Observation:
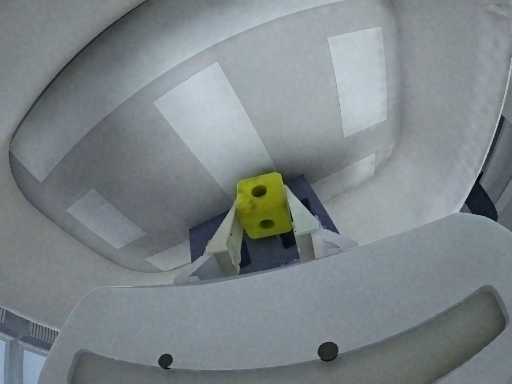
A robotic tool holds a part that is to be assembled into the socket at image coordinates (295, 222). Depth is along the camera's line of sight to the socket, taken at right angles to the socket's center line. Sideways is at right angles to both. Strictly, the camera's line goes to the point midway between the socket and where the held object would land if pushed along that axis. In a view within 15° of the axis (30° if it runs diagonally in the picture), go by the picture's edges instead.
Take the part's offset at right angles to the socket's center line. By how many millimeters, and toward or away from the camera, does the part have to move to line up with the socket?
14 mm toward the camera.
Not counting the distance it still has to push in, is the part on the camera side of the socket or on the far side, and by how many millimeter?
On the far side, 14 mm.
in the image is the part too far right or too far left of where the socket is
too far left
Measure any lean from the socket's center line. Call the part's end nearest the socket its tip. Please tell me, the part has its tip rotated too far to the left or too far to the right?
Too far to the left.
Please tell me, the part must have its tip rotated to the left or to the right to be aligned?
To the right.
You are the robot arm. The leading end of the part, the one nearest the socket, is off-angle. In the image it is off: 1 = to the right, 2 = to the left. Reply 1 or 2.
2
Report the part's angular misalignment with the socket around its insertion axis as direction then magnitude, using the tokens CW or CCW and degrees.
CW 11
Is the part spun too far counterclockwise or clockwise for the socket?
Clockwise
